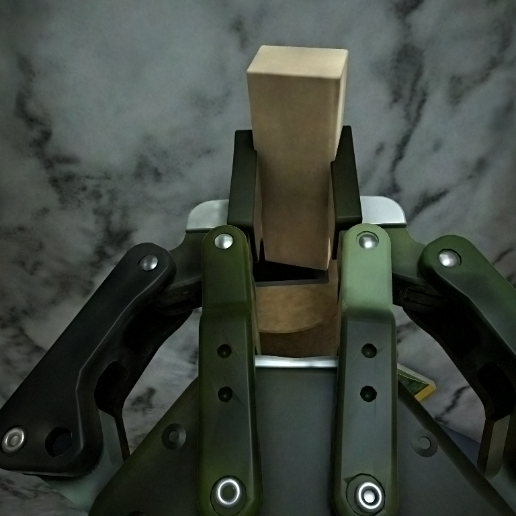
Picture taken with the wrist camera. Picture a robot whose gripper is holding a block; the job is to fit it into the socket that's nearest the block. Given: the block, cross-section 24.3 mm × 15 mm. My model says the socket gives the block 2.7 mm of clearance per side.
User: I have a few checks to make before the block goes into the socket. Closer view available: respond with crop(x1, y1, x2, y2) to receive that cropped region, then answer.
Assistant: crop(140, 60, 410, 330)
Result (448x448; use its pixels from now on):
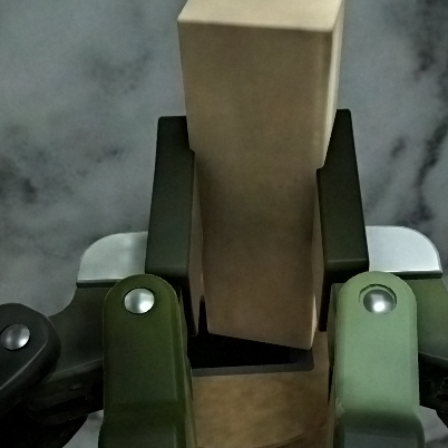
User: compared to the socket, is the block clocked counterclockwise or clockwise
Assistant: clockwise
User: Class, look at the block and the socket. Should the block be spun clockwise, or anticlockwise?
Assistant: anticlockwise
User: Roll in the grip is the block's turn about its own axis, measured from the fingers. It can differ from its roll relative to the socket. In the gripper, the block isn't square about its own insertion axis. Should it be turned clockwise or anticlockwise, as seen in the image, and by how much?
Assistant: anticlockwise, 13°
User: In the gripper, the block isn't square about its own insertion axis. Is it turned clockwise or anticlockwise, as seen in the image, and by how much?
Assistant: clockwise, 13°
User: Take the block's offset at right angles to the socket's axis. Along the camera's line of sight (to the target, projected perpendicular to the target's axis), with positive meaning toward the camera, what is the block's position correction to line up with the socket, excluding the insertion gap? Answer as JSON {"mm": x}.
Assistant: {"mm": 1.3}
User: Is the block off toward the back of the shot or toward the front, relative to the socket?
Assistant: Toward the back
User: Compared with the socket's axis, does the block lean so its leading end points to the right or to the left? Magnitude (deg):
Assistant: 0 degrees
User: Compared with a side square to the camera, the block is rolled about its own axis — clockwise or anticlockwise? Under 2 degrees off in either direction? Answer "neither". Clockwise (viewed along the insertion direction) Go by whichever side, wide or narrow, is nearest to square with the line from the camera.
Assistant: clockwise
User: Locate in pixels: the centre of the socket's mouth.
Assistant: (231, 332)
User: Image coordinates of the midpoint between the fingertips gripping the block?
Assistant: (254, 150)
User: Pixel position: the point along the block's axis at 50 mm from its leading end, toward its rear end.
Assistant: (263, 142)
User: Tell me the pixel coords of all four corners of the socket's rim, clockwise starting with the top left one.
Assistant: (170, 304), (290, 297), (298, 363), (169, 369)
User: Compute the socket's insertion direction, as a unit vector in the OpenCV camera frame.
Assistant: [0.08, 0.65, 0.76]
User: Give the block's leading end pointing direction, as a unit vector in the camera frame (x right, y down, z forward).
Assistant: [0.08, 0.64, 0.76]
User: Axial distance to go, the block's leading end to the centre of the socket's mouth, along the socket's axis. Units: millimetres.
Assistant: 3.0 mm
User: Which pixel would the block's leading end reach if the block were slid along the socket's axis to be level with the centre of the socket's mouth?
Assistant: (265, 327)
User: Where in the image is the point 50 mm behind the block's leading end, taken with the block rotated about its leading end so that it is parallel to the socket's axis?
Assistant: (262, 141)
